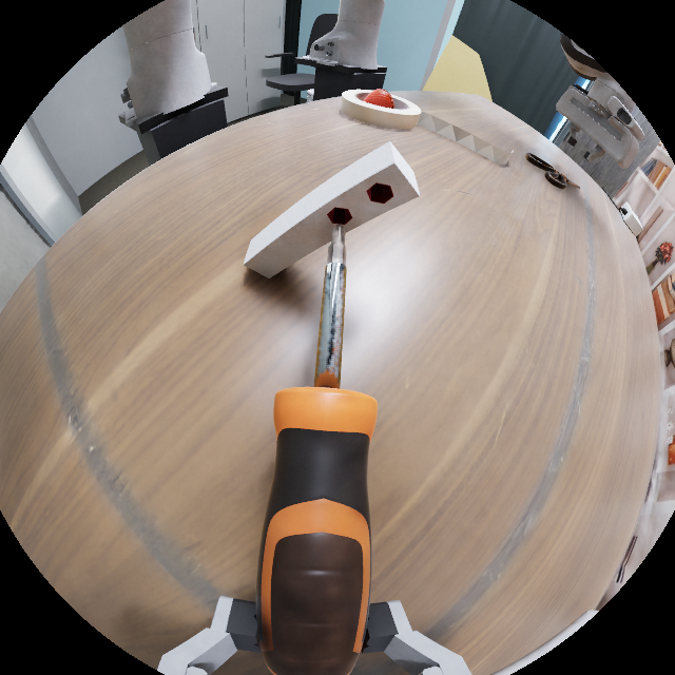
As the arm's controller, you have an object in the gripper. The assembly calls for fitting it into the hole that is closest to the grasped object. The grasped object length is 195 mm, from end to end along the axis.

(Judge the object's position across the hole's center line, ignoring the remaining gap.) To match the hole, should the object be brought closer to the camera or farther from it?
Closer
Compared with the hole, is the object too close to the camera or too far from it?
Too far
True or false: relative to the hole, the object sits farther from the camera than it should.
True
